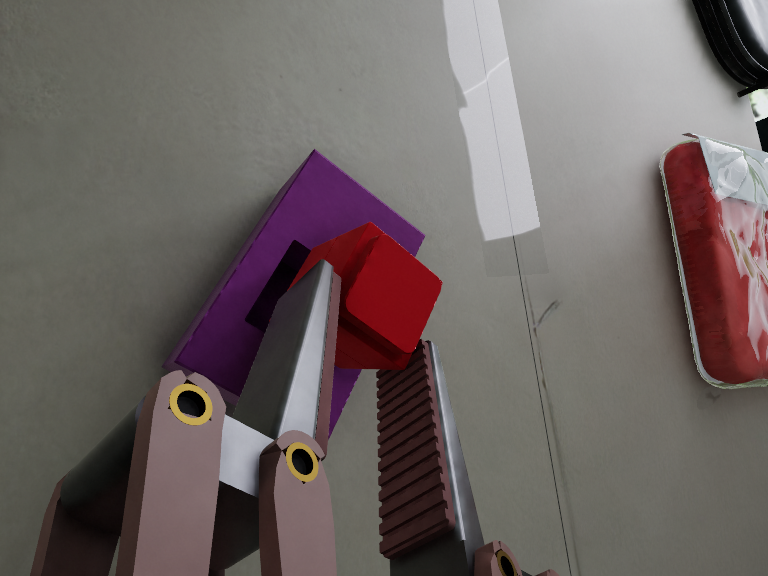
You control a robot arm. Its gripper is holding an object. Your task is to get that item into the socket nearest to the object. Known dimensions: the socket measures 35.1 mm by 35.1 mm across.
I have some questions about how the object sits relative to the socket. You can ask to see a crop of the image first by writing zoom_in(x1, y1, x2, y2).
zoom_in(140, 170, 370, 400)
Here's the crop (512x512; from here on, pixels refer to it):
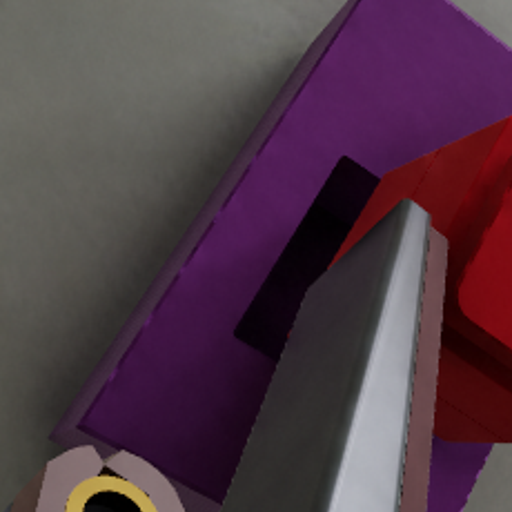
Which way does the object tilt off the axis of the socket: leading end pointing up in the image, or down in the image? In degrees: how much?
Up, 4 degrees
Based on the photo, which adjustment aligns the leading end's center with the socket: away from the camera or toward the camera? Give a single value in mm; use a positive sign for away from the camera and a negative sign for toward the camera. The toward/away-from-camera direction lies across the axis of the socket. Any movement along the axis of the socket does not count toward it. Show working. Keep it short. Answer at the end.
Leading end at (416, 307), socket at (381, 299)
Gap along the axis ≈ 4.8 mm
Pushed straight in, it lands at (405, 311)
Its miss has a component of 18.2 px away from the camera
Scale that way ≈ 5.68 px/mm
Offset = 18.2 / 5.68 = 3.2 mm
=> -3.2
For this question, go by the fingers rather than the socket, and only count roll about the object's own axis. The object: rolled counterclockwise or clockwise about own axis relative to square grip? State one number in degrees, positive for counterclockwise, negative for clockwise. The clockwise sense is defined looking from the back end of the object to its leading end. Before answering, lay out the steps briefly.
Across its leading end, its midline runs from (369, 393) to (460, 227)
Square in the fingers, that would run from (369, 393) to (460, 227)
So it's rolled about 0°
=> 0
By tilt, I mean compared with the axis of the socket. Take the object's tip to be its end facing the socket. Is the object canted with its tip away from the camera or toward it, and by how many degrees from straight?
Tip toward the camera, 3°
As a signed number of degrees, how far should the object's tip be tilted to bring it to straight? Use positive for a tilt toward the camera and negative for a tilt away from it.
-3°
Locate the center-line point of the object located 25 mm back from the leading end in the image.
(497, 290)
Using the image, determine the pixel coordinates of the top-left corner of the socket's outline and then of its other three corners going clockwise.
(343, 153), (510, 268), (420, 447), (231, 334)
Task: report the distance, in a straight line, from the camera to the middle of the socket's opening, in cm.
17.3 cm
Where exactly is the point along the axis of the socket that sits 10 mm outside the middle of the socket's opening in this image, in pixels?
(404, 289)
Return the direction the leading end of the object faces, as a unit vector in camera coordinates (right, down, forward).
[-0.56, 0.13, 0.82]
